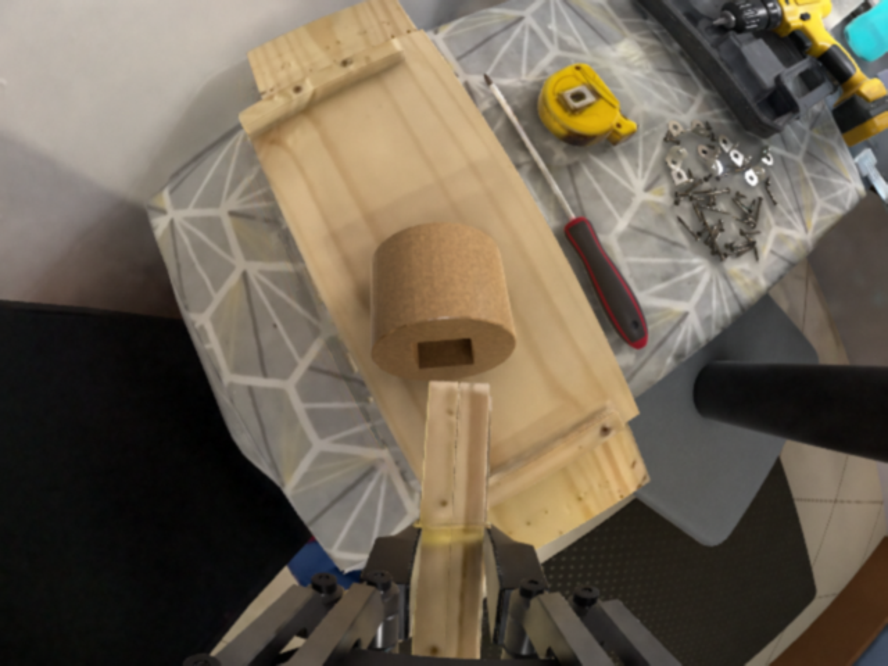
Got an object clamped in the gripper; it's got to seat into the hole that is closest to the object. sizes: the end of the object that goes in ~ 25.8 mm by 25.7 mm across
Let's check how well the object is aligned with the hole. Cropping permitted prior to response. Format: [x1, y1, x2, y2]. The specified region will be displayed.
[290, 216, 740, 666]
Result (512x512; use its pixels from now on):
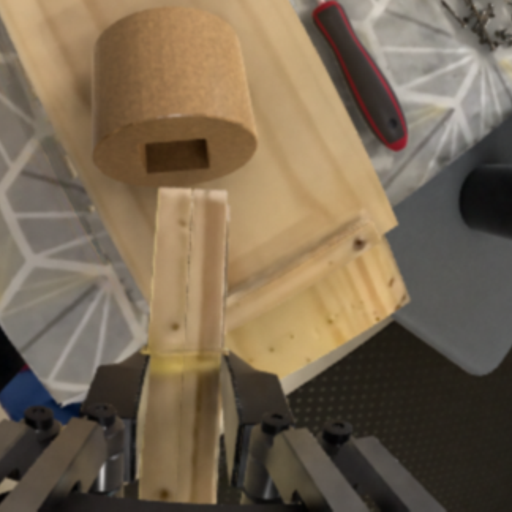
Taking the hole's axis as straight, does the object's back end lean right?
no
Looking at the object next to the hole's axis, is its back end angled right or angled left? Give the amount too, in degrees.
left, 8.2 deg
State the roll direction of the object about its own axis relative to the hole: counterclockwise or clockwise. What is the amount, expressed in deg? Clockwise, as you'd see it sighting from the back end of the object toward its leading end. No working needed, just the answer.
clockwise, 0.9 deg
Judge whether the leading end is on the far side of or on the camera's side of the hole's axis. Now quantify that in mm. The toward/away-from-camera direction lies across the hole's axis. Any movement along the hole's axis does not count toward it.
camera's side, 4.6 mm
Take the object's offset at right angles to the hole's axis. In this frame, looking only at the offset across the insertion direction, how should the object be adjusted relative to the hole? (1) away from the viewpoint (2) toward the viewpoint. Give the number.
1
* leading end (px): [194, 200]
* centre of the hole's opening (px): [175, 157]
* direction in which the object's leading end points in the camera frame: [0.06, -0.89, 0.46]
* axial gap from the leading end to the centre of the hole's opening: 20.3 mm
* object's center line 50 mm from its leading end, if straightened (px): [209, 338]
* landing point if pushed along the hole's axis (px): [189, 150]
